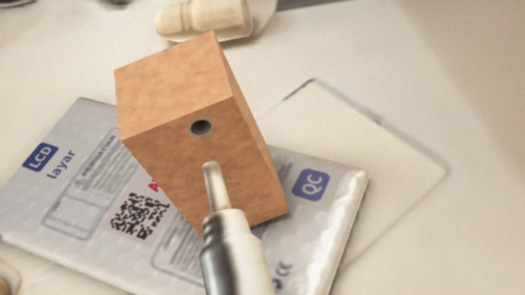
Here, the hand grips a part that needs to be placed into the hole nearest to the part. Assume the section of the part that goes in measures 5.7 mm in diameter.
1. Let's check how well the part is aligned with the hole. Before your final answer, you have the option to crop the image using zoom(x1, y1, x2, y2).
zoom(120, 40, 360, 280)
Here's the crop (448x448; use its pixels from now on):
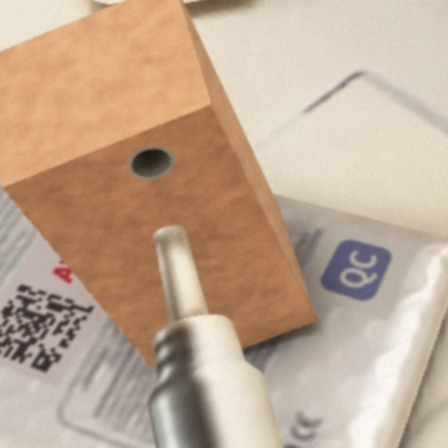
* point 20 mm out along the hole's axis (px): (171, 252)
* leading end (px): (169, 233)
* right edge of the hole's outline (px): (170, 158)
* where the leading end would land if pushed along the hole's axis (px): (148, 145)
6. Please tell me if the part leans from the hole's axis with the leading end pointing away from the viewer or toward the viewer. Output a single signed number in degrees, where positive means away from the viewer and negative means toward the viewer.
-11
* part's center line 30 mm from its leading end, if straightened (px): (208, 401)
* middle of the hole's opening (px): (151, 163)
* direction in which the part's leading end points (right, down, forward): [-0.25, -0.84, 0.49]
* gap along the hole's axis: 19.9 mm
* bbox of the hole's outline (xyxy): [131, 149, 170, 176]
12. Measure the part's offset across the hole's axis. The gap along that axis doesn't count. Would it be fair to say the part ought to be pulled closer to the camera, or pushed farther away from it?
pushed
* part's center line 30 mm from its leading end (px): (212, 417)
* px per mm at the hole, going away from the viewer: 4.0
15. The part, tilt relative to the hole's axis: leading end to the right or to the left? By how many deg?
0 degrees
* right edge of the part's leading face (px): (185, 230)
